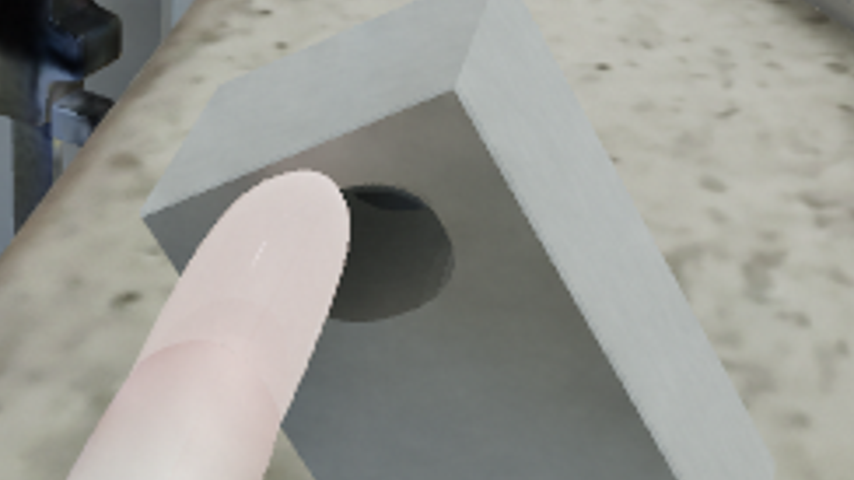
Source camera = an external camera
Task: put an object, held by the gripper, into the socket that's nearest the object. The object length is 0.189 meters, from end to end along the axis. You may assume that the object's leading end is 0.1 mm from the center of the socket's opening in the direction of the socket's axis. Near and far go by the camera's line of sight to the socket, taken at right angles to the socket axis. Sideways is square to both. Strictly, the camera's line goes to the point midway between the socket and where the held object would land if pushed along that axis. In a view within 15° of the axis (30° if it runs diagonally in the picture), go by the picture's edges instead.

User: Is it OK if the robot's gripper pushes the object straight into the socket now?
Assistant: No. Shift the object 7 mm to the right and 3 mm further from the camera. Then guide it straight in.
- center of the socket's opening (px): [364, 254]
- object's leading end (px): [301, 196]
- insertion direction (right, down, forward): [0.15, -0.47, 0.87]
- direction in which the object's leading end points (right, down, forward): [0.16, -0.49, 0.86]
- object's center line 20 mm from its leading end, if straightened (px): [233, 335]
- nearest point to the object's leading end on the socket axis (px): [363, 255]
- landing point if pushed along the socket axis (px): [301, 196]
